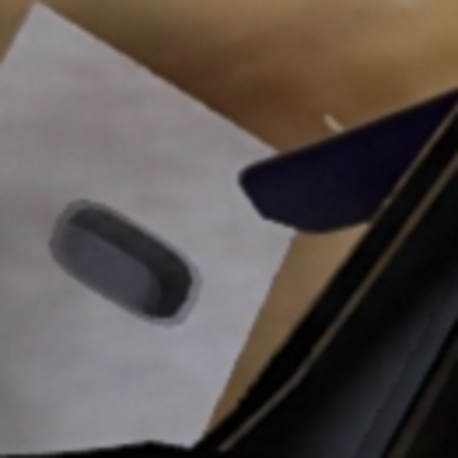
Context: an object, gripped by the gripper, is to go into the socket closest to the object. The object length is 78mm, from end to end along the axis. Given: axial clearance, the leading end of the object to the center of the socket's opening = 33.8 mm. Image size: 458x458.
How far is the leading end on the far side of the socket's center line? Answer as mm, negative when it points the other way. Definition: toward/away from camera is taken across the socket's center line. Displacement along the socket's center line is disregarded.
3
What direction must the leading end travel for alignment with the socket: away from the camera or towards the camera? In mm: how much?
towards, 3 mm
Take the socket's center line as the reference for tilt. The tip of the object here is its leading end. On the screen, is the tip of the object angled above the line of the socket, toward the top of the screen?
Yes
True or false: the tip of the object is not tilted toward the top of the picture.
False
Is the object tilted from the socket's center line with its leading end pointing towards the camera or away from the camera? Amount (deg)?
towards, 4°
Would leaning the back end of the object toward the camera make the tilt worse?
No
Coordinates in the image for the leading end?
[270, 206]
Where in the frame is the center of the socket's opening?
[126, 263]
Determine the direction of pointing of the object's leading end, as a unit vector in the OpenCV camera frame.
[-0.44, 0.27, 0.85]
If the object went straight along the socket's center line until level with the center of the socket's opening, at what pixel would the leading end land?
[149, 258]
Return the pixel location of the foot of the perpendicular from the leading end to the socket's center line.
[244, 211]
